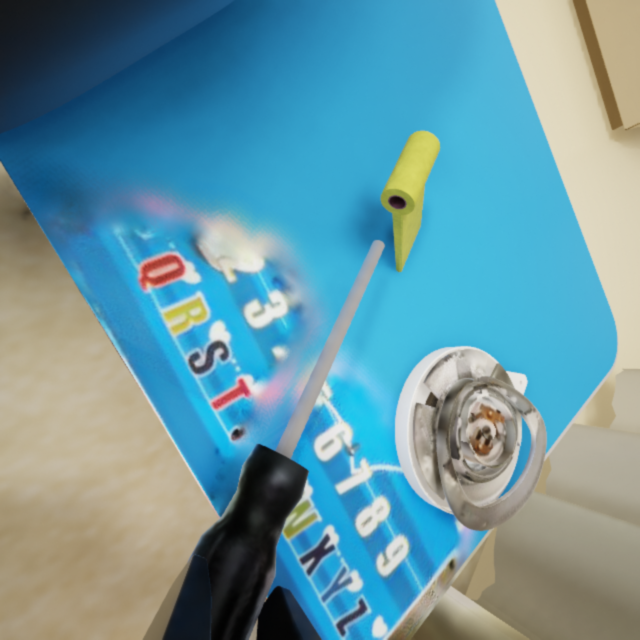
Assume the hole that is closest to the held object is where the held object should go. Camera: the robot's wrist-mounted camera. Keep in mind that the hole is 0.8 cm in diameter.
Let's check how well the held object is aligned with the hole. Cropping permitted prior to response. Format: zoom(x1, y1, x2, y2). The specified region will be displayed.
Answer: zoom(300, 140, 460, 300)
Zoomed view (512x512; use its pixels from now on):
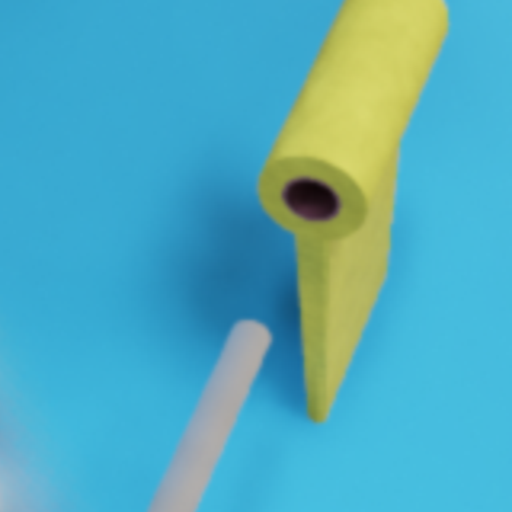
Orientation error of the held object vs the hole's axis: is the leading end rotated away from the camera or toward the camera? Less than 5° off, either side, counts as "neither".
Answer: Away
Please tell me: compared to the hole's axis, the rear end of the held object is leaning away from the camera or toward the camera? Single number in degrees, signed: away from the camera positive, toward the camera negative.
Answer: -9
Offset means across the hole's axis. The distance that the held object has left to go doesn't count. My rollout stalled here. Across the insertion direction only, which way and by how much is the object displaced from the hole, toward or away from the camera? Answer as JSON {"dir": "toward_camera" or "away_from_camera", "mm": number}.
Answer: {"dir": "away_from_camera", "mm": 5.5}
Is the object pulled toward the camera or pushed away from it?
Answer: pushed
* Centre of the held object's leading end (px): (252, 333)
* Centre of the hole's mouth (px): (311, 199)
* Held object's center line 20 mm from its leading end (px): (209, 429)
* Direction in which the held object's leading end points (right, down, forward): [0.39, -0.80, 0.46]
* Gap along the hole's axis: 22.3 mm
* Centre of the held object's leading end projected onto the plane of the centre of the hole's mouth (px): (303, 222)
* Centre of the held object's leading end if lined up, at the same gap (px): (259, 313)
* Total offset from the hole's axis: 5.5 mm
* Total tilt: 9°
